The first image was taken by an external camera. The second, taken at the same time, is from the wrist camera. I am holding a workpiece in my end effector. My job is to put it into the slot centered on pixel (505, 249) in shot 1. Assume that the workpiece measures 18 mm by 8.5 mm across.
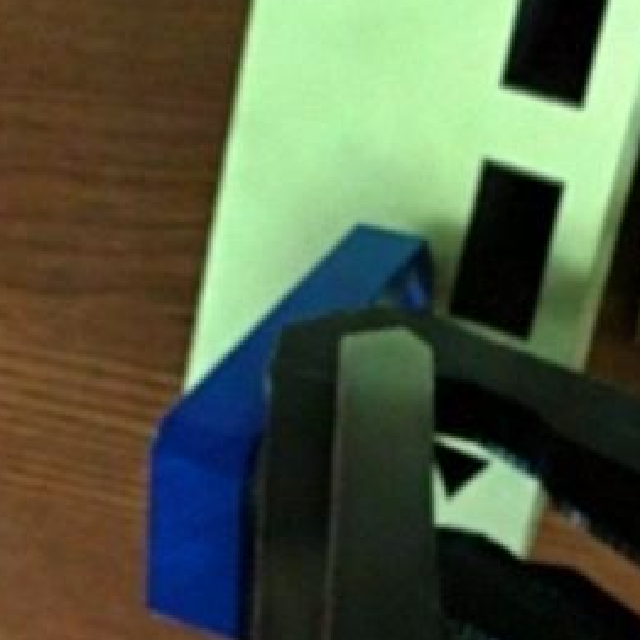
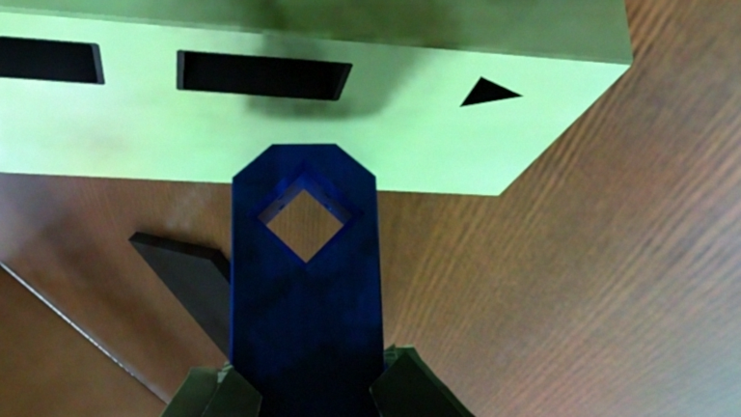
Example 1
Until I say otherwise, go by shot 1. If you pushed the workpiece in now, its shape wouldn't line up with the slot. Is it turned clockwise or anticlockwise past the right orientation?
It's turned anticlockwise past it.
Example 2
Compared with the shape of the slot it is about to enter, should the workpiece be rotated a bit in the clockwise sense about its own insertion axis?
Yes
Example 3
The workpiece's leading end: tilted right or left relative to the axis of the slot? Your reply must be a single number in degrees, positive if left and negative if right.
-1.4
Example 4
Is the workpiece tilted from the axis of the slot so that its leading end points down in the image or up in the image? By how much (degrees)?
0.4 degrees up
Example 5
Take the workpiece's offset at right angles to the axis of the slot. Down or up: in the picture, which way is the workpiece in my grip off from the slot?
down
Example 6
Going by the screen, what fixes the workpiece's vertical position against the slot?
Bring it higher
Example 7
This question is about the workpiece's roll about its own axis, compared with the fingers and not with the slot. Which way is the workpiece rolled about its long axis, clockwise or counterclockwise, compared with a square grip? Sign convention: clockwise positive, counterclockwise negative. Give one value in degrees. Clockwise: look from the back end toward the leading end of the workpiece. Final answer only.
0.8
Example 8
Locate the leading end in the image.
[398, 289]
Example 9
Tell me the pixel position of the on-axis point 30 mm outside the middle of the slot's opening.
[437, 363]
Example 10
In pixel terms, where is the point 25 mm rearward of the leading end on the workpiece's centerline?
[318, 389]
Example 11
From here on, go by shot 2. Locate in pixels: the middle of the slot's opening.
[262, 77]
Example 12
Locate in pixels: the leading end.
[303, 154]
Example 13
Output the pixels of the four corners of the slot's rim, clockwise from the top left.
[183, 51], [346, 64], [332, 99], [182, 89]
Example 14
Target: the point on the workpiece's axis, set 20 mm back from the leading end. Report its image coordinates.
[306, 305]
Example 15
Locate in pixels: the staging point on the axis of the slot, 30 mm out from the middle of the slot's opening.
[260, 322]
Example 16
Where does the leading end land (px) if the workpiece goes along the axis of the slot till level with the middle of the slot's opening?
[303, 116]
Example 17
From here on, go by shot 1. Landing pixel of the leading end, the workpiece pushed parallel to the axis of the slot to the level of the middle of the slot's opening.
[411, 271]
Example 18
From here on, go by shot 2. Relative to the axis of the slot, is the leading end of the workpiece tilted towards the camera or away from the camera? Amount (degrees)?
1.3 degrees towards
